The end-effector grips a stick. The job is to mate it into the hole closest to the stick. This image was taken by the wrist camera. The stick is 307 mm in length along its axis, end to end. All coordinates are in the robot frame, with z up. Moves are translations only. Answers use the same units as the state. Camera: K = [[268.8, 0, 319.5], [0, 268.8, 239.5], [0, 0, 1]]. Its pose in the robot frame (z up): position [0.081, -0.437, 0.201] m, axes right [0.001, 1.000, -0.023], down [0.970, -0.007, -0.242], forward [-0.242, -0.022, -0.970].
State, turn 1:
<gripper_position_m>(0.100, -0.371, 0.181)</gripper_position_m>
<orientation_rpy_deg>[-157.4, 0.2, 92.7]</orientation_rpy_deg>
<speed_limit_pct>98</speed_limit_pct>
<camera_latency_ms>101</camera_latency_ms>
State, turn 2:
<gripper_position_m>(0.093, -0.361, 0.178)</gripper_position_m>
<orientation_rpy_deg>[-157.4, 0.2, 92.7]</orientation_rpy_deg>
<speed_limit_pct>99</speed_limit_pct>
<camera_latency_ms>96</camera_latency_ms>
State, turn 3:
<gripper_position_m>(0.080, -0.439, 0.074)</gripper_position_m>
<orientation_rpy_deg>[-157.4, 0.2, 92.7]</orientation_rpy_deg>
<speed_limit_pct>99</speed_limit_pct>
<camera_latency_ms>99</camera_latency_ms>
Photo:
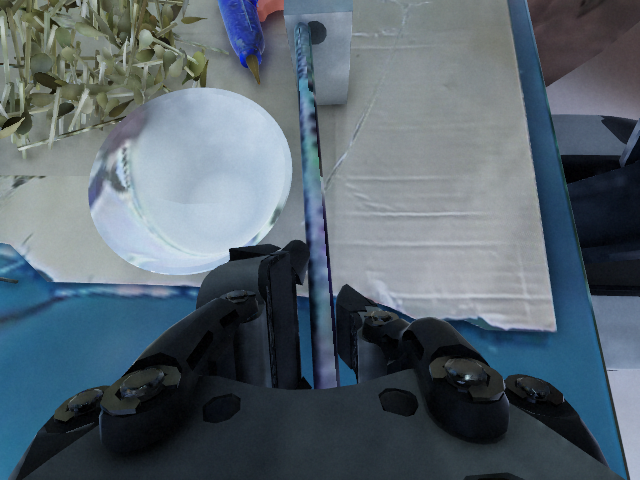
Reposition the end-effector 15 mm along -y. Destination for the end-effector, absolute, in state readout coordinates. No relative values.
(0.080, -0.454, 0.074)

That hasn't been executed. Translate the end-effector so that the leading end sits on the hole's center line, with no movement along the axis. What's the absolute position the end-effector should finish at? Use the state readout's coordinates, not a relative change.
(0.080, -0.432, 0.072)
